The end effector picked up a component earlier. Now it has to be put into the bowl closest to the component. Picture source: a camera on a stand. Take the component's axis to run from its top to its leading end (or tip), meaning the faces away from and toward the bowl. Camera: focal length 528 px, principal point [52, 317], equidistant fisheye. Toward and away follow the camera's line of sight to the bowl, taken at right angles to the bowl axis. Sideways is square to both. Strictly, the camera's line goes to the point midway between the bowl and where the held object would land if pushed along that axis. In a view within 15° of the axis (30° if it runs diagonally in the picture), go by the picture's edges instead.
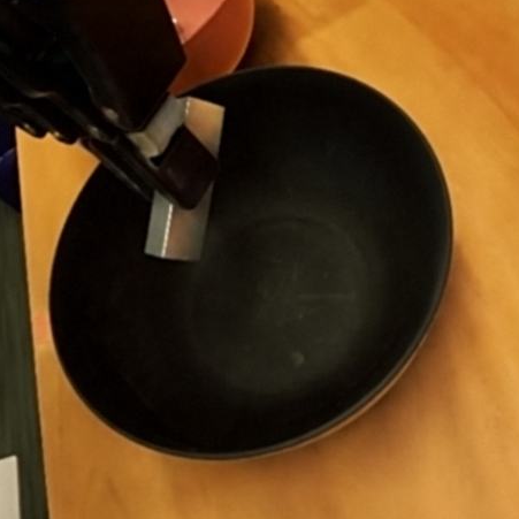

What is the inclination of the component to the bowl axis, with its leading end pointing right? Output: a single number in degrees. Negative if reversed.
31

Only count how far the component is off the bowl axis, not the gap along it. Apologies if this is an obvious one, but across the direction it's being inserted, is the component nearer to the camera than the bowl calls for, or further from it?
further

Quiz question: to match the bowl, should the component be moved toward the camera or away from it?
Toward it

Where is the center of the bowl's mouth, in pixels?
[222, 228]

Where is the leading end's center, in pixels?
[203, 183]

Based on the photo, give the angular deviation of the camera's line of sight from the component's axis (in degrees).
55

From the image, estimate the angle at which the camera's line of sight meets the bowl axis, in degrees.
39

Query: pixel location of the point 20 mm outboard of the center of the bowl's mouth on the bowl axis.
[199, 200]

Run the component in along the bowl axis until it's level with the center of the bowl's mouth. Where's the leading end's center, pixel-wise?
[218, 203]

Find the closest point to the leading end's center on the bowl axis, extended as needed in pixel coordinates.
[207, 209]
